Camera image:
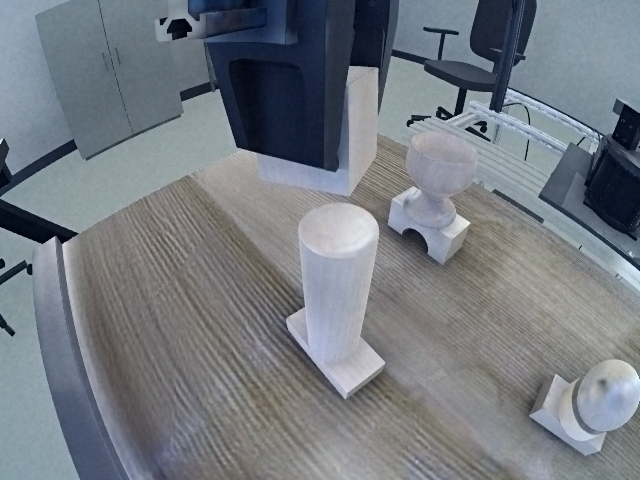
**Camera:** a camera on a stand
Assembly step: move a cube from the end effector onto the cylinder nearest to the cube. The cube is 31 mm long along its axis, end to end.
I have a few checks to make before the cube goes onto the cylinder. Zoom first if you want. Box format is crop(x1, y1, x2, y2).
crop(240, 90, 450, 300)
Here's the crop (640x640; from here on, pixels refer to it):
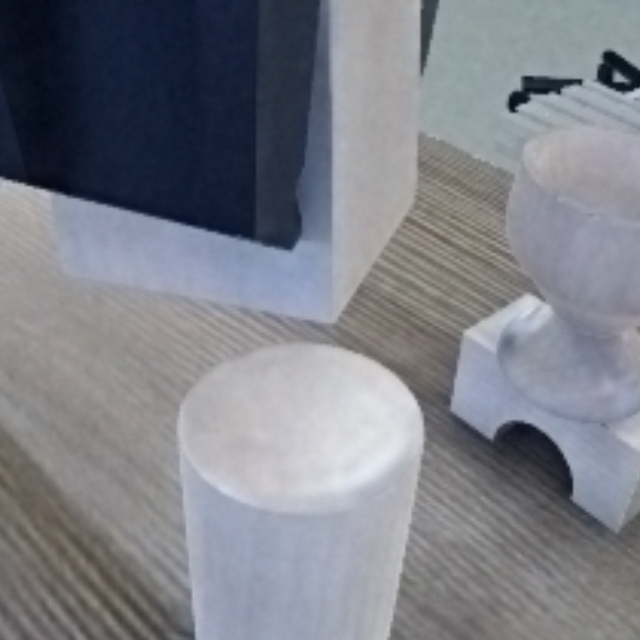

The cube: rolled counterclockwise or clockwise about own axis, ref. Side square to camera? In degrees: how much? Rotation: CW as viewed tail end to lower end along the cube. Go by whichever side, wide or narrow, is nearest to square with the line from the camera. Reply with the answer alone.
clockwise, 25°

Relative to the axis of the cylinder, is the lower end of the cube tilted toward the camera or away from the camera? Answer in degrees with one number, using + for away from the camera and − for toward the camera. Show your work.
If it were straight, the cube would be seen about 58° from end-on
It's seen about 63° from end-on
Its tail end leans 63 - 58 = 5° away from the camera, so its lower end points toward the camera
Answer: -5

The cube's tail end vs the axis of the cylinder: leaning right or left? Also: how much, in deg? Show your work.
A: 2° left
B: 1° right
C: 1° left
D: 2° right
Lower end at (249, 234)
10 mm back along its center line: (244, 148)
If it were straight, that would be at (248, 151)
The difference has a component of 4.1 px left
At about 9.85 px/mm, that's 4.1 / 9.85 = 0.4 mm
Its tail end leans asin(0.4 / 10) = 2° that way, so its lower end points right
Answer: A

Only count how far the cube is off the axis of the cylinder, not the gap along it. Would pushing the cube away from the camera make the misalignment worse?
Yes

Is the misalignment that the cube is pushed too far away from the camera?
Yes
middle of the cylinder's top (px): (301, 417)
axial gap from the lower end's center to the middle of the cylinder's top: 22.9 mm
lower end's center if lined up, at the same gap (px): (307, 256)
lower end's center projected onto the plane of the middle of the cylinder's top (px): (251, 392)
